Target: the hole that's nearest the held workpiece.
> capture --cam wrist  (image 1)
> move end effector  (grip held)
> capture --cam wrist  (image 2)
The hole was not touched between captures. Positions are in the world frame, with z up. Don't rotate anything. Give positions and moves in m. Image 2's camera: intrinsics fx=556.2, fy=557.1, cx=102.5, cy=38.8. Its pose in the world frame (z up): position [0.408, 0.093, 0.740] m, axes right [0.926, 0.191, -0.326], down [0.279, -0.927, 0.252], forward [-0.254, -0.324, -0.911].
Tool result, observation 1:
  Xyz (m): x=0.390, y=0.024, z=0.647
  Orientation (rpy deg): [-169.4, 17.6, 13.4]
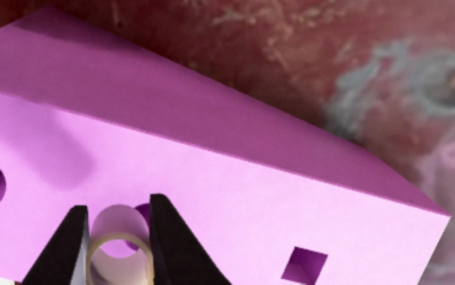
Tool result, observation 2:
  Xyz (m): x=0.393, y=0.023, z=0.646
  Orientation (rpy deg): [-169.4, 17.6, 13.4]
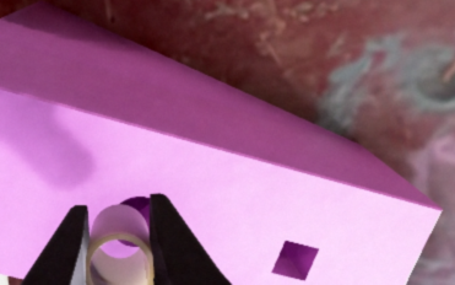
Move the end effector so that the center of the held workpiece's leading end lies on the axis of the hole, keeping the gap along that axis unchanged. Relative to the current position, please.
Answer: x=0.007, y=-0.004, z=-0.002
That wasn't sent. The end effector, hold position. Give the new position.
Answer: x=0.393, y=0.023, z=0.646
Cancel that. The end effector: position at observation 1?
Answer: x=0.390, y=0.024, z=0.647
